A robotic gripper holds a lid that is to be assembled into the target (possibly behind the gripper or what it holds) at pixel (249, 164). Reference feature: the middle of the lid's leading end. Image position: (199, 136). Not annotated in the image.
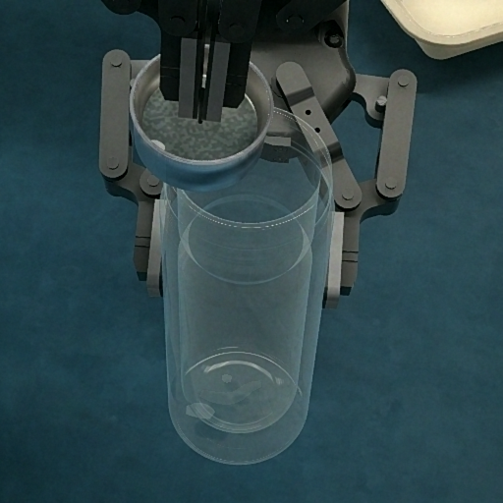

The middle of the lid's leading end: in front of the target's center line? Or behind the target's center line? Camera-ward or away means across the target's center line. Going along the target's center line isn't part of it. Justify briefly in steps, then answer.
Leading end at (199, 136), target at (249, 164)
Gap along the axis ≈ 8.7 mm
Pushed straight in, it lands at (199, 151)
Its miss has a component of 11.7 px away from the viewer
Scale that way ≈ 2.05 px/mm
Offset = 11.7 / 2.05 = 5.7 mm
Answer: behind

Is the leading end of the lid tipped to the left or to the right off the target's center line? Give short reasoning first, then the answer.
Leading end at (199, 136)
30 mm back along its center line: (203, 89)
If it were straight, that would be at (199, 78)
The difference has a component of 4.4 px to the right
At about 2.89 px/mm, that's 4.4 / 2.89 = 1.5 mm
Its back end leans asin(1.5 / 30) = 3° that way, so its leading end points to the left
Answer: left

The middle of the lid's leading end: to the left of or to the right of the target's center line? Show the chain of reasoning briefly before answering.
Leading end at (199, 136), target at (249, 164)
Gap along the axis ≈ 8.7 mm
Pushed straight in, it lands at (199, 151)
Its miss has a component of 50.1 px to the left
Scale that way ≈ 2.7 px/mm
Offset = 50.1 / 2.7 = 18.6 mm
Answer: left

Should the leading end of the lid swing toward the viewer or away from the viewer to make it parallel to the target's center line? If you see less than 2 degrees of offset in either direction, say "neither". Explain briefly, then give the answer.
If it were straight, the lid would be seen about 42° from end-on
It's seen about 33° from end-on
Its back end leans 42 - 33 = 9° toward the viewer, so its leading end points away from the viewer
Answer: toward

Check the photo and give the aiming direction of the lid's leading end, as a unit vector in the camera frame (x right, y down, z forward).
[-0.08, 0.46, 0.88]
